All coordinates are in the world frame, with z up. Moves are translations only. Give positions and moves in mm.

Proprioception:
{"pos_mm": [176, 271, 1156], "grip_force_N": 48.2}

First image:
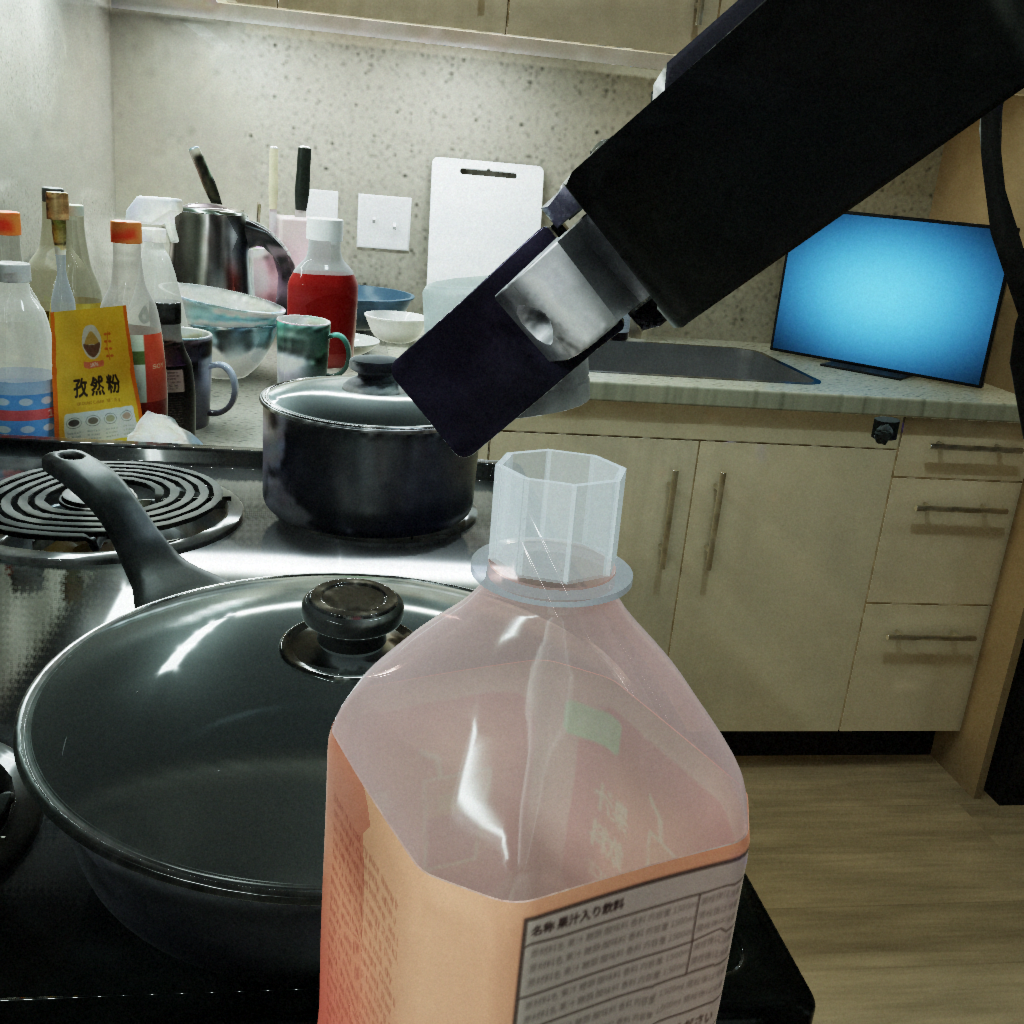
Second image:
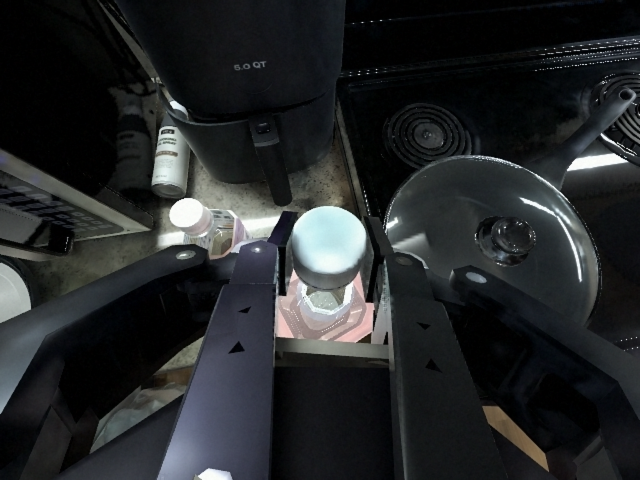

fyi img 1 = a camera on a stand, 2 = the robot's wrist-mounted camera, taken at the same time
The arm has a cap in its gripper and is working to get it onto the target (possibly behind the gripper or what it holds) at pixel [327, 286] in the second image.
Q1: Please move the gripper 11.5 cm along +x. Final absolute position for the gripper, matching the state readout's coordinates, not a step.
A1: [291, 271, 1156]
